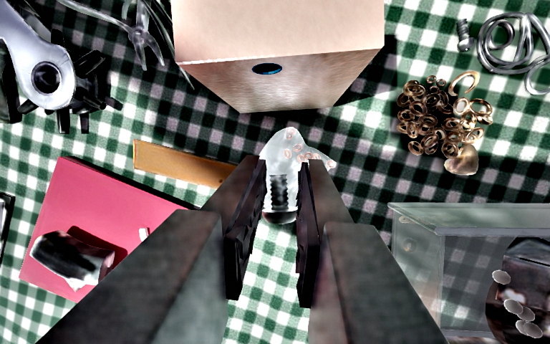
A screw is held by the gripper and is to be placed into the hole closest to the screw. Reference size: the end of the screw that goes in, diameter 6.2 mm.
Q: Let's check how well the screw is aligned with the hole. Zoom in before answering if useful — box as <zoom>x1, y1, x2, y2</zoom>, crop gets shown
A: <zoom>150, 0, 390, 240</zoom>
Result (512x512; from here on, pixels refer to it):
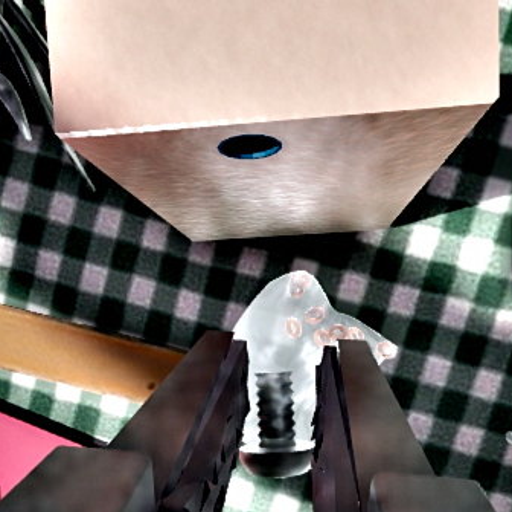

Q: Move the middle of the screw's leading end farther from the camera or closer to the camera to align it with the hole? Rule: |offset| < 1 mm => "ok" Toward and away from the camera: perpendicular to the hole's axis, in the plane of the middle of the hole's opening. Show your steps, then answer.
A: Leading end at (273, 372), hole at (249, 147)
Gap along the axis ≈ 32.5 mm
Pushed straight in, it lands at (264, 156)
Its miss has a component of 9.5 px farther from the camera
Scale that way ≈ 2.61 px/mm
Offset = 9.5 / 2.61 = 3.6 mm
Answer: closer

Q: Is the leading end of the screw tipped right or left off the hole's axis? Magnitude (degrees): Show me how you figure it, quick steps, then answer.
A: Leading end at (273, 372)
10 mm back along its center line: (277, 436)
If it were straight, that would be at (276, 435)
The difference has a component of 0.6 px right
At about 6.38 px/mm, that's 0.6 / 6.38 = 0.1 mm
Its tail end leans asin(0.1 / 10) = 1° that way, so its leading end points left
Answer: left, 1°

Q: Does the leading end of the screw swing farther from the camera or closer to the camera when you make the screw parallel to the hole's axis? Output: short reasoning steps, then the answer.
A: If it were straight, the screw would be seen about 95° from end-on
It's seen about 90° from end-on
Its tail end leans 95 - 90 = 5° closer to the camera, so its leading end points farther from the camera
Answer: closer
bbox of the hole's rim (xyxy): [221, 135, 277, 158]
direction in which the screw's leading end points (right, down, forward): [-0.05, -1.00, 0.01]
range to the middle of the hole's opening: 7.3 cm
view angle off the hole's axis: 69°
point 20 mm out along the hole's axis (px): (256, 289)
